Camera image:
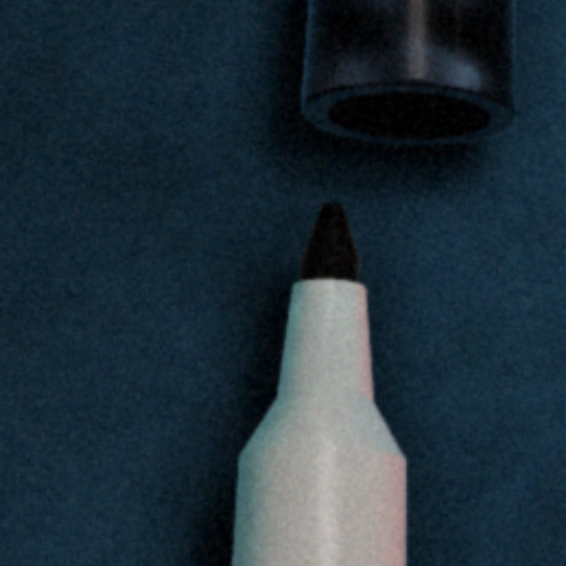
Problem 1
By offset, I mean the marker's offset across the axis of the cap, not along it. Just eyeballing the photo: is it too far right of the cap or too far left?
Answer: It's too far left.

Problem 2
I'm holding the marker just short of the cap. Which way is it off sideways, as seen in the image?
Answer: Left.

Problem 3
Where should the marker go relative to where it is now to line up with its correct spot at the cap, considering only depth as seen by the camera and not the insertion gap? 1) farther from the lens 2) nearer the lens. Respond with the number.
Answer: 1

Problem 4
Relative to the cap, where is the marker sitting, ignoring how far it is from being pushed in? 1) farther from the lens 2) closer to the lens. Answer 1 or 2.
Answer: 2

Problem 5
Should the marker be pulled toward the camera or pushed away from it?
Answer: pushed
